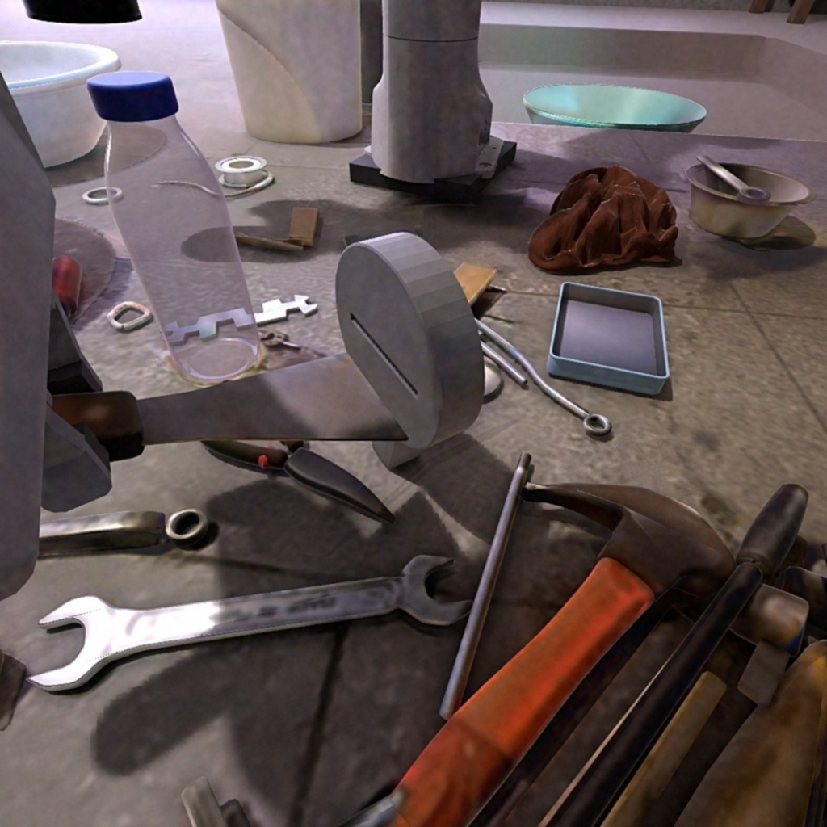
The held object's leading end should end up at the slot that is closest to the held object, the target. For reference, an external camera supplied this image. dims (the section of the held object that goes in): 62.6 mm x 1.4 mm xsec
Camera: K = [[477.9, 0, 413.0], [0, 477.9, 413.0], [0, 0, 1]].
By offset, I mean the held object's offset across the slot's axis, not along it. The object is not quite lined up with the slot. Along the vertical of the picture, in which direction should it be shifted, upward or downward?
Upward
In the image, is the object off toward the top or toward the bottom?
Bottom
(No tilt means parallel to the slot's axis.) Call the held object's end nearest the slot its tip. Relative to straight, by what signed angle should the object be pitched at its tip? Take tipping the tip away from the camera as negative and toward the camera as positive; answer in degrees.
+9°
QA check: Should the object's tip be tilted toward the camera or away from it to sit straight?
The tip should be tilted 9° toward the camera.
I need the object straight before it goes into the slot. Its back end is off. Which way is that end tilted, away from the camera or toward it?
Toward the camera.
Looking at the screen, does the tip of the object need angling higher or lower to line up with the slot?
Higher
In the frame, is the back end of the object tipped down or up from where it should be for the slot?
up
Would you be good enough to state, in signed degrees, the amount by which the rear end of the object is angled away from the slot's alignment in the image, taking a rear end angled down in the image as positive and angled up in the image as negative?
-13°
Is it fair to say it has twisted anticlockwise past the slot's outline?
Yes
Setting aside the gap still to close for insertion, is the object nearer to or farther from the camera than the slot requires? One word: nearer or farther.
nearer
